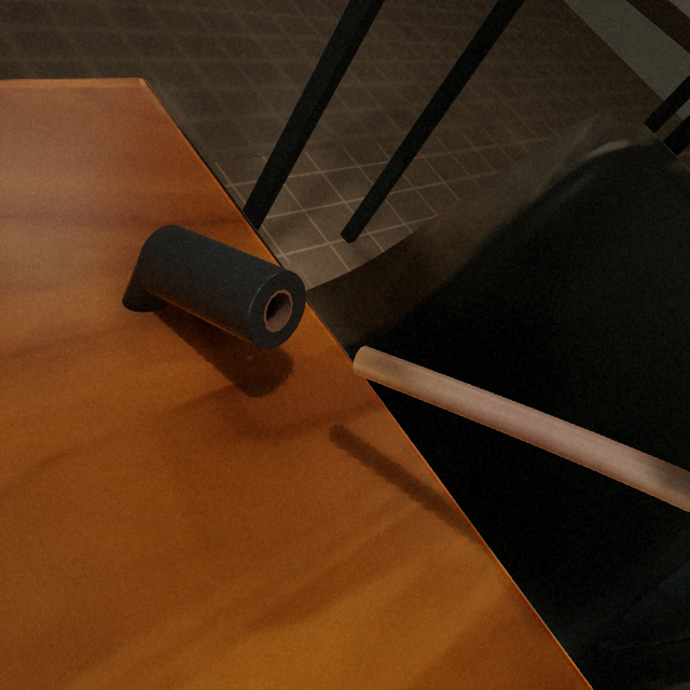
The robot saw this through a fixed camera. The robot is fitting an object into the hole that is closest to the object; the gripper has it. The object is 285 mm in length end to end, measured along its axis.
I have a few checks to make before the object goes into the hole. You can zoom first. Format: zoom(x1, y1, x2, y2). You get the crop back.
zoom(220, 280, 450, 510)
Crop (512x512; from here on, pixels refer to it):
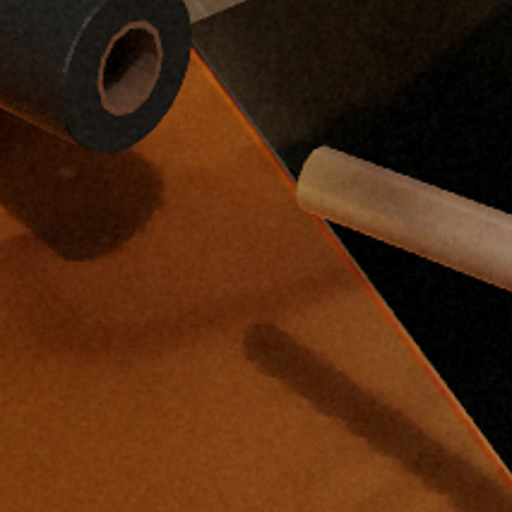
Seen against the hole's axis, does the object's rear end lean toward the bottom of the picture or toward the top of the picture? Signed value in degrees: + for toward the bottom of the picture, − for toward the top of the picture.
-5
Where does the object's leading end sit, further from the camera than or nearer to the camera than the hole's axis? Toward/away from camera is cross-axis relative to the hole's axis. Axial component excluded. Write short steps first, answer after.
Leading end at (310, 176), hole at (130, 68)
Gap along the axis ≈ 30.9 mm
Pushed straight in, it lands at (141, 97)
Its miss has a component of 22.2 px further from the camera
Scale that way ≈ 4.3 px/mm
Offset = 22.2 / 4.3 = 5.2 mm
Final answer: further
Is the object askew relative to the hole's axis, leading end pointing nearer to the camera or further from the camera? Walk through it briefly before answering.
If it were straight, the object would be seen about 60° from end-on
It's seen about 67° from end-on
Its rear end leans 67 - 60 = 7° further from the camera, so its leading end points nearer to the camera
Final answer: nearer
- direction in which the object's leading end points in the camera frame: [-0.85, -0.30, 0.42]
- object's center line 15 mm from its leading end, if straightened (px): (402, 219)
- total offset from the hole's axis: 6.0 mm
